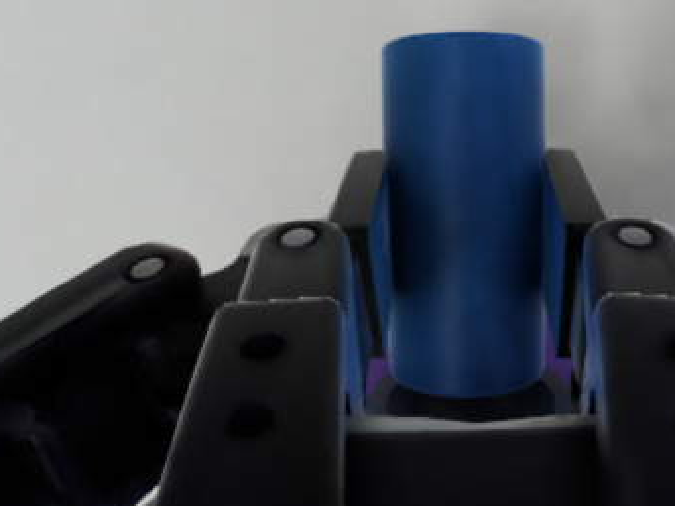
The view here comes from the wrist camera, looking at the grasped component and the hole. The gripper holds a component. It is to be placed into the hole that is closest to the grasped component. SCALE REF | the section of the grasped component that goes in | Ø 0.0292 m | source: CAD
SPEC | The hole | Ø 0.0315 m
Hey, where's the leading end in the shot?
(467, 371)
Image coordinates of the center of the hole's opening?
(470, 401)
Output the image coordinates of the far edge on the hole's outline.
(469, 360)
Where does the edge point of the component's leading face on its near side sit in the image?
(467, 399)
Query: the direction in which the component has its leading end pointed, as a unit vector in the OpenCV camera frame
[0.02, 0.98, 0.21]
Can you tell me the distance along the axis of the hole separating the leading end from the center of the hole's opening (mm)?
3.6 mm
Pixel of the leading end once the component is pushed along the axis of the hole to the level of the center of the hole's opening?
(467, 387)
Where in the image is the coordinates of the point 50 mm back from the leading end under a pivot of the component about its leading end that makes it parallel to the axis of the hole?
(461, 101)
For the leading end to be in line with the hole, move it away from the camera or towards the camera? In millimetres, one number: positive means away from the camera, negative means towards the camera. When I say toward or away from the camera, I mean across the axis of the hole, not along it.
-4.8
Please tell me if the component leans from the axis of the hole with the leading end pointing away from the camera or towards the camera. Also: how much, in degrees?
towards, 11 degrees
